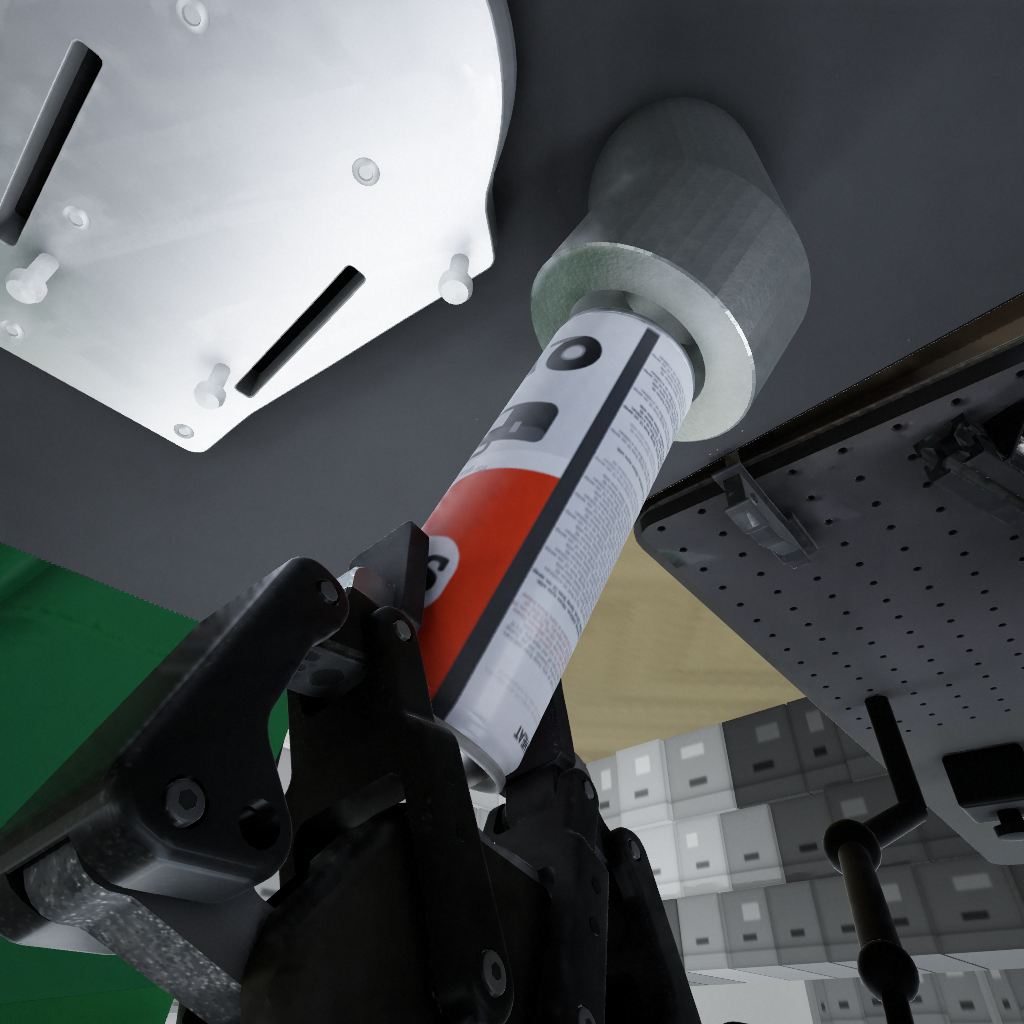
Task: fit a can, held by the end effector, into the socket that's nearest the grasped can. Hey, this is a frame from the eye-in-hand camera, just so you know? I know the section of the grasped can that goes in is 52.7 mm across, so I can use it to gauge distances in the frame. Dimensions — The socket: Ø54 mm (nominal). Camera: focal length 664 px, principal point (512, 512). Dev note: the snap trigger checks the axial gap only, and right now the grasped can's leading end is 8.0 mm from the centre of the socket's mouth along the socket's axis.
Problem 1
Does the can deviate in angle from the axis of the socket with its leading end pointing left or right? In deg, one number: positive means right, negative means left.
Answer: -4
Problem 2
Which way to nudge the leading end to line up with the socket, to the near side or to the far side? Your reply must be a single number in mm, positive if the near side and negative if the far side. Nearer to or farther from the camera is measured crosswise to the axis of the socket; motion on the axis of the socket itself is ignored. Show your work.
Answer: Leading end at (622, 370), socket at (633, 354)
Gap along the axis ≈ 8.0 mm
Pushed straight in, it lands at (633, 355)
Its miss has a component of 0.6 px to the far side
Scale that way ≈ 1.83 px/mm
Offset = 0.6 / 1.83 = 0.3 mm
Answer: 0.3
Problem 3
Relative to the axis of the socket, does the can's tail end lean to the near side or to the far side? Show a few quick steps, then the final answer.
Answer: If it were straight, the can would be seen about 53° from end-on
It's seen about 45° from end-on
Its tail end leans 53 - 45 = 8° to the near side, so its leading end points to the far side
Answer: Near side
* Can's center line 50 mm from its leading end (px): (563, 471)
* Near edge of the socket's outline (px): (666, 309)
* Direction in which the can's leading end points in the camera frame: [0.45, -0.74, 0.50]
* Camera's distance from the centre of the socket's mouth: 24.5 cm
